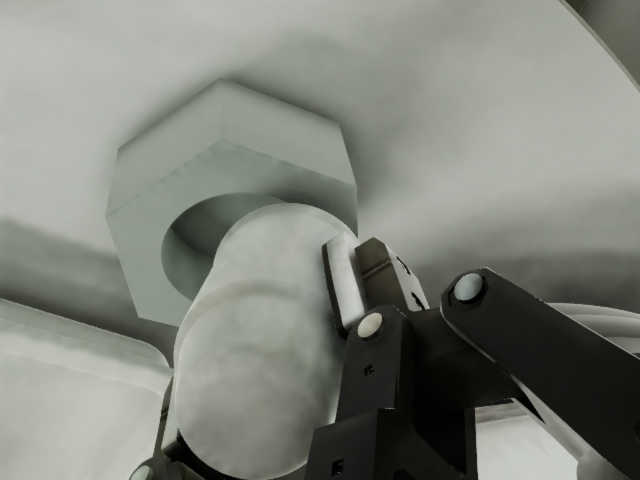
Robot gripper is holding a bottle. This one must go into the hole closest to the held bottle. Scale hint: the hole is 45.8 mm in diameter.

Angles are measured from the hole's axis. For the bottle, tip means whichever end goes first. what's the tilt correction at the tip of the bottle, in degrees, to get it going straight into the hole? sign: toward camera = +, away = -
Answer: +22°
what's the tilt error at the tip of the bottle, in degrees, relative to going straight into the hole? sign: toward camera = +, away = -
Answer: -22°
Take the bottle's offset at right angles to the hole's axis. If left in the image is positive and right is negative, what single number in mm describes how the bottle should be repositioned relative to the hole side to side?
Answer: +13.6 mm
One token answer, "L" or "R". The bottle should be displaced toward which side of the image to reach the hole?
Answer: L
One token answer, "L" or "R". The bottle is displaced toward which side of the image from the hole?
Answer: R
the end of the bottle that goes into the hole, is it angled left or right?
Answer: right
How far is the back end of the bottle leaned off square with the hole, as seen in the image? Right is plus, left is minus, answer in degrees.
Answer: -10°
